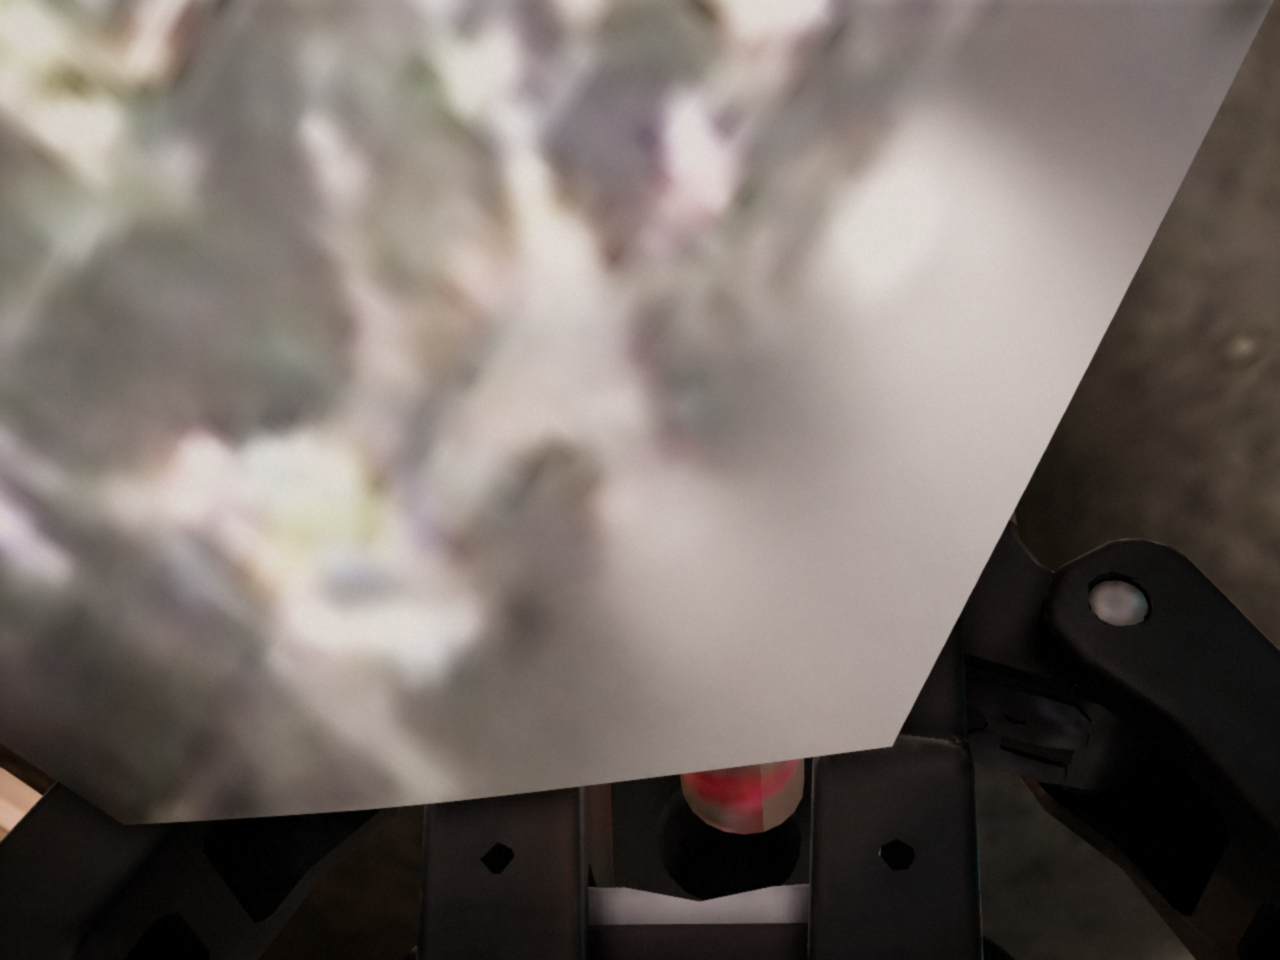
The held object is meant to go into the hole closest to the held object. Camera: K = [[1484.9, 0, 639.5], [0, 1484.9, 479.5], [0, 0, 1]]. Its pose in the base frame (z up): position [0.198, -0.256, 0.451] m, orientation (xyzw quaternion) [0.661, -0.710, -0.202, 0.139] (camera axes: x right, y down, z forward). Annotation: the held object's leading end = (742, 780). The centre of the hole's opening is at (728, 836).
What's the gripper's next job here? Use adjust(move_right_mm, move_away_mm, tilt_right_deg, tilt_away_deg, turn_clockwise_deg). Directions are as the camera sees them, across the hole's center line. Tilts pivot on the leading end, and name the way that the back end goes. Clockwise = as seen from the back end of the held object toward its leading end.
adjust(-3.5, -7.2, -1, -7, 0)
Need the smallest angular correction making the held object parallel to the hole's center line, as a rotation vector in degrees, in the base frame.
[0, -7, 0]
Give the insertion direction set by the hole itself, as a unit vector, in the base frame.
[-0.89, 0.00, -0.46]
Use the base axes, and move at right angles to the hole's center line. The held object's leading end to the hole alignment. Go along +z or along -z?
+z
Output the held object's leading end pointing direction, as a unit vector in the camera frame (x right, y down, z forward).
[0.10, 0.67, 0.74]
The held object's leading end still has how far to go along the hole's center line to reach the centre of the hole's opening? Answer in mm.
4 mm
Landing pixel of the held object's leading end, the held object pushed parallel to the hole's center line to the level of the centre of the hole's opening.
(743, 790)
